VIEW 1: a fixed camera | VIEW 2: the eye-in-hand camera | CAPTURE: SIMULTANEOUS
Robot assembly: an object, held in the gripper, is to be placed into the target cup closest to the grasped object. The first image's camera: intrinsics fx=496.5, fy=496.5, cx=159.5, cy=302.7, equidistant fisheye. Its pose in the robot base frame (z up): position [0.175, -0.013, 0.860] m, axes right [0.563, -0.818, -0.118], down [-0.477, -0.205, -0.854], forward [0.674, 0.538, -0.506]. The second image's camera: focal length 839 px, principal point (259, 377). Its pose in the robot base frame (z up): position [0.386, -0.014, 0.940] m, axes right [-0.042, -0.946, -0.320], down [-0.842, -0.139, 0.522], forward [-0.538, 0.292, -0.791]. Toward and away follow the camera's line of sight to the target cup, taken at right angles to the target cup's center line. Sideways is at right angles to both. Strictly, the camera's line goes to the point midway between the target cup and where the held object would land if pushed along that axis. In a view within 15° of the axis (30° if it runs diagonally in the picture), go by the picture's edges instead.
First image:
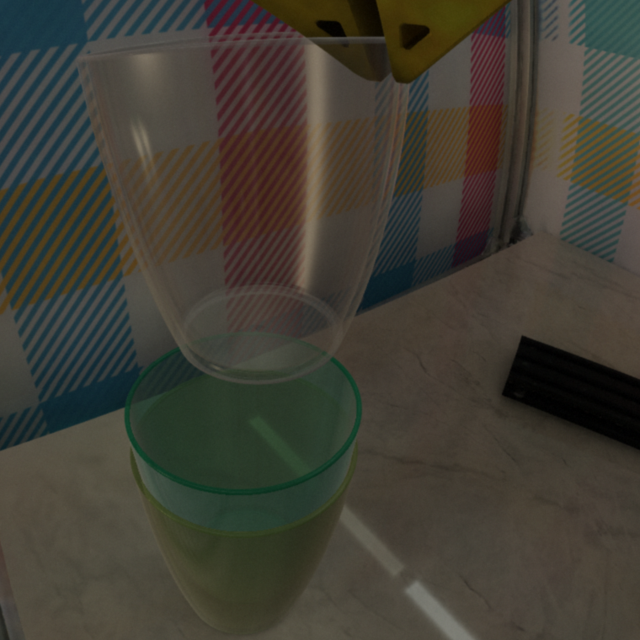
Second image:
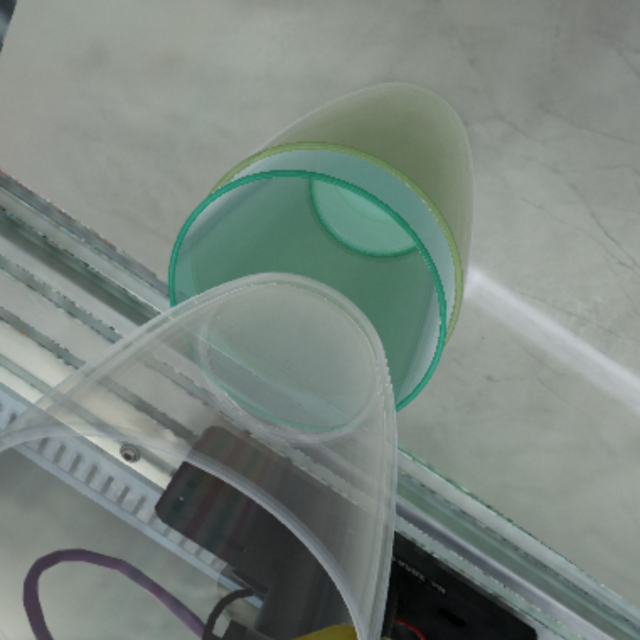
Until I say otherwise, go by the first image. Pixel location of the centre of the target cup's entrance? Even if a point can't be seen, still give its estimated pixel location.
(242, 399)

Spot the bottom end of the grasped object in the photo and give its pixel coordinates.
(259, 331)

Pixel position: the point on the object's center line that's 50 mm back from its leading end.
(252, 160)

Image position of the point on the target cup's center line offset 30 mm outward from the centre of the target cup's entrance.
(240, 321)

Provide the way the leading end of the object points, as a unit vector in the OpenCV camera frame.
[0.13, 0.85, 0.51]

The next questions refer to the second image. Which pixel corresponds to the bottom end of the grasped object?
(289, 361)

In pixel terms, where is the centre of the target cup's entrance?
(300, 311)

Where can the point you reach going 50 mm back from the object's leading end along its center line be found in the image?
(213, 496)

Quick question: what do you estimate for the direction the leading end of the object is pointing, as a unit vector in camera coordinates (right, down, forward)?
[0.32, -0.53, 0.78]

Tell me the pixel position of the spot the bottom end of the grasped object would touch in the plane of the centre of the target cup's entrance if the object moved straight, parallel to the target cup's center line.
(319, 309)

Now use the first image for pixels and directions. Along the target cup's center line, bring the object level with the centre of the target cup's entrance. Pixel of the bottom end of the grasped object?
(259, 401)

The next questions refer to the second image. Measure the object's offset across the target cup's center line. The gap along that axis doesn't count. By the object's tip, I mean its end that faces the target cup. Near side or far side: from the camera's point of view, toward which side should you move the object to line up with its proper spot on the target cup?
Far side

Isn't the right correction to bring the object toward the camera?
No

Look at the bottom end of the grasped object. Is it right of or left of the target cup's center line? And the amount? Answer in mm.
Right, 4.1 mm

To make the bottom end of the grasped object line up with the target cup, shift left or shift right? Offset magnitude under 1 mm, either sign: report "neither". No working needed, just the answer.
Left

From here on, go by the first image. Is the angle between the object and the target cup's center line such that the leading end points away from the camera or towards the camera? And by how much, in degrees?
0°

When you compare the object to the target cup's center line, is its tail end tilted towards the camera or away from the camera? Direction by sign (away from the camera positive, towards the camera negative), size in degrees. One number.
0
